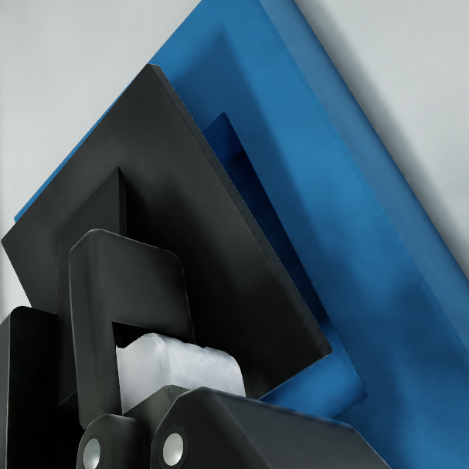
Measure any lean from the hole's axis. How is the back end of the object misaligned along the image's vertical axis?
Tilted down
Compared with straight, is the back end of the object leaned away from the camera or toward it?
Toward the camera
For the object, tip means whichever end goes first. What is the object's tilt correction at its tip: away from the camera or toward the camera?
The tip needs 4° toward the camera.
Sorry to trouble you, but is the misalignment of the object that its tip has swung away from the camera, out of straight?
Yes
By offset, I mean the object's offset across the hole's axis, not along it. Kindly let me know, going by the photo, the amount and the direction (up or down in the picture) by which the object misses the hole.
Up, 7.4 mm
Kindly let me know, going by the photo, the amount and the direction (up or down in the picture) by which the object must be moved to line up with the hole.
Down, 7.4 mm
